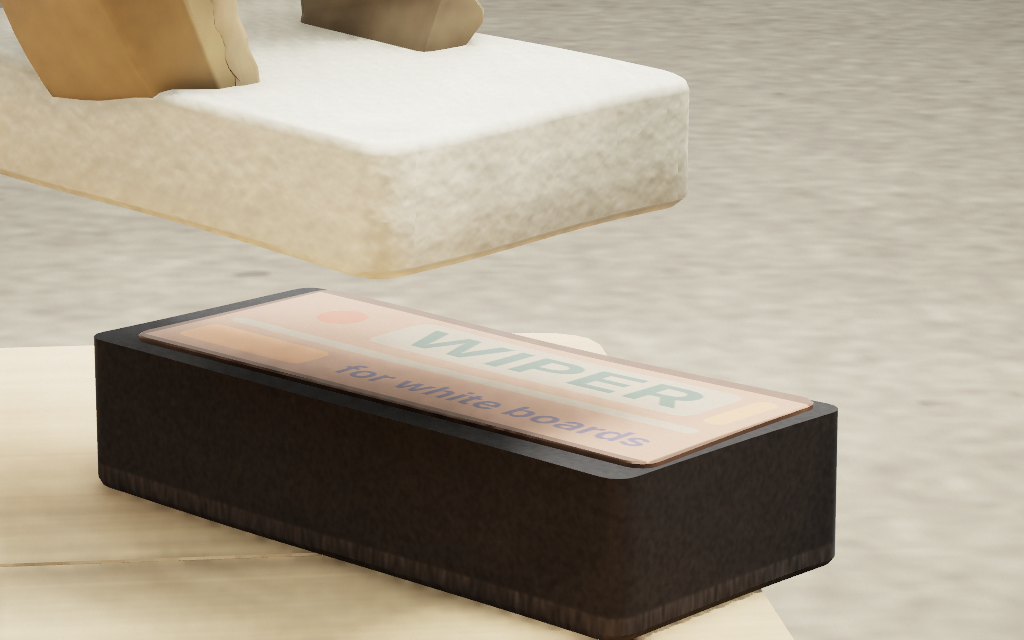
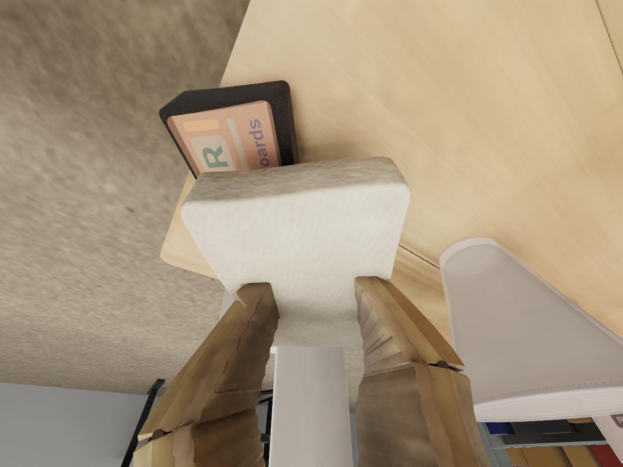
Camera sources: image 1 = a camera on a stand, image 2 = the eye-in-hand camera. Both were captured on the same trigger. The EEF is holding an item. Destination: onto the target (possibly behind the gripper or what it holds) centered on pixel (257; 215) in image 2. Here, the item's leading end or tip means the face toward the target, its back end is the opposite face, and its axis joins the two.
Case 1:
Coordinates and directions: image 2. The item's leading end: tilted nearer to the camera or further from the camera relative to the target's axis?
further
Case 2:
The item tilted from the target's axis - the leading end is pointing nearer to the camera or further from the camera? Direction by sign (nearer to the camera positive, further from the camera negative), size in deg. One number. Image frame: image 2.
-3
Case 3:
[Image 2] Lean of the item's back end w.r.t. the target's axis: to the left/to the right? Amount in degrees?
0°
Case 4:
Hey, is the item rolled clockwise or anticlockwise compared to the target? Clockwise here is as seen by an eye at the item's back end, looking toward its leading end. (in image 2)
anticlockwise
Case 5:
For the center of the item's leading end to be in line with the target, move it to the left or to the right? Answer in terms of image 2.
left
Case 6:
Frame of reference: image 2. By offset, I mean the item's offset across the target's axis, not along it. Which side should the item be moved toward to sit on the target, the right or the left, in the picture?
left
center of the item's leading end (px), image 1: (283, 172)
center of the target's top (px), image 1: (443, 366)
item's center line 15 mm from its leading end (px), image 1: (284, 83)
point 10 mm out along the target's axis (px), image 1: (443, 310)
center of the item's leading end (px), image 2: (309, 265)
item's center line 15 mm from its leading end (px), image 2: (309, 290)
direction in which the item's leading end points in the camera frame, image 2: [-0.03, -0.68, 0.74]
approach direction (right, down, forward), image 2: [-0.01, -0.72, 0.70]
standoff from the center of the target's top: 38.2 mm
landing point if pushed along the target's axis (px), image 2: (308, 217)
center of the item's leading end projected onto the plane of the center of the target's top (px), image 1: (287, 397)
